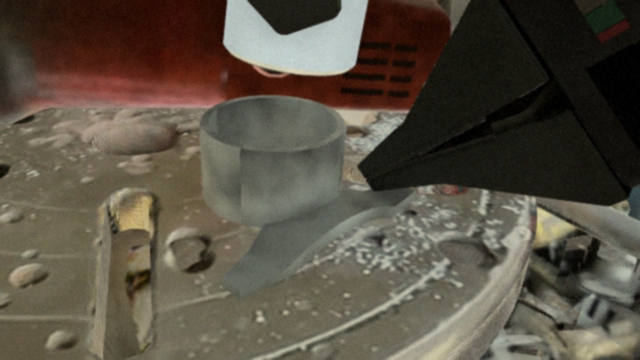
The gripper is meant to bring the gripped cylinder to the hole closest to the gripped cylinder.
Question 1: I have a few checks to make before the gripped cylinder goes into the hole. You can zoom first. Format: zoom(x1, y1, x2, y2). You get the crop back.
zoom(110, 0, 410, 300)
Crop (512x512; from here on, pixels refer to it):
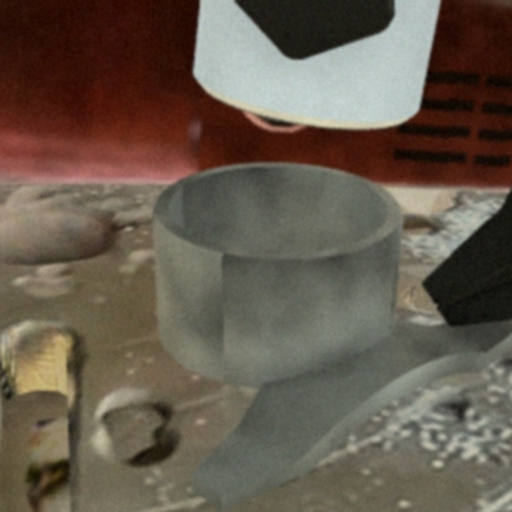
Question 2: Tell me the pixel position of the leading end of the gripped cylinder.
(306, 98)
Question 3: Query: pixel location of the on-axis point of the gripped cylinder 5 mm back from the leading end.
(310, 65)
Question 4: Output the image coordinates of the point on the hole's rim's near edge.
(276, 253)
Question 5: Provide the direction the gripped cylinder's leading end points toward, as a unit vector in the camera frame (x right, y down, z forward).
[-0.17, 0.90, 0.41]
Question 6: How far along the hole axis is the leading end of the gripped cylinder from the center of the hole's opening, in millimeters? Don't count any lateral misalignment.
18 mm
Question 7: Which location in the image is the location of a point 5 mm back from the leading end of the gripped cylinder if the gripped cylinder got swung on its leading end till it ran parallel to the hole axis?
(307, 65)
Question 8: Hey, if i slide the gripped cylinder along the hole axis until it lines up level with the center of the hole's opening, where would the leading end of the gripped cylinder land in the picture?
(303, 205)
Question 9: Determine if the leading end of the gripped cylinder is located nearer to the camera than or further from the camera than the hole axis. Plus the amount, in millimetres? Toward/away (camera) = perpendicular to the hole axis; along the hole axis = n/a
0 mm
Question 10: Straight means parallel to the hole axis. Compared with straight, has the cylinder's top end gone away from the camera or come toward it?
Away
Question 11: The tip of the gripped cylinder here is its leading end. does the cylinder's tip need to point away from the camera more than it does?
yes
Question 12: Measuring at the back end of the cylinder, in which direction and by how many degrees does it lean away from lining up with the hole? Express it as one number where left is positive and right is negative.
-6.8°
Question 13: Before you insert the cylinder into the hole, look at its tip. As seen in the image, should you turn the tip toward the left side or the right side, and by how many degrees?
The right side, 6.8 degrees
